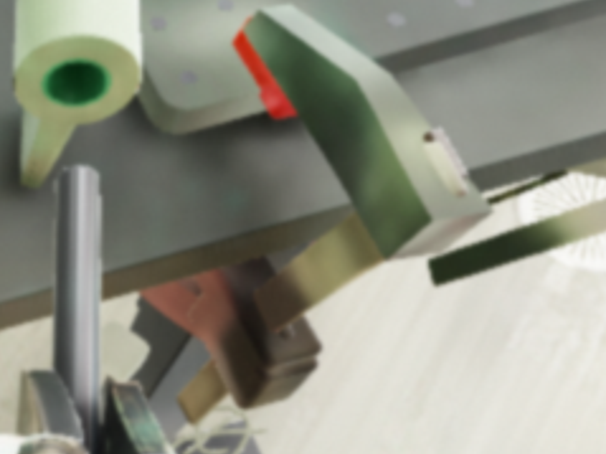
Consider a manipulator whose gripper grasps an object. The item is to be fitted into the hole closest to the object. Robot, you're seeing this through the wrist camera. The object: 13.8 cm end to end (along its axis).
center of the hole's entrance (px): (76, 83)
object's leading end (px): (77, 175)
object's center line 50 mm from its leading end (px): (77, 349)
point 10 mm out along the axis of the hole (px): (76, 111)
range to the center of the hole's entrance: 23.3 cm
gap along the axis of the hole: 34 mm
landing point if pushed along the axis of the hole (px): (77, 75)
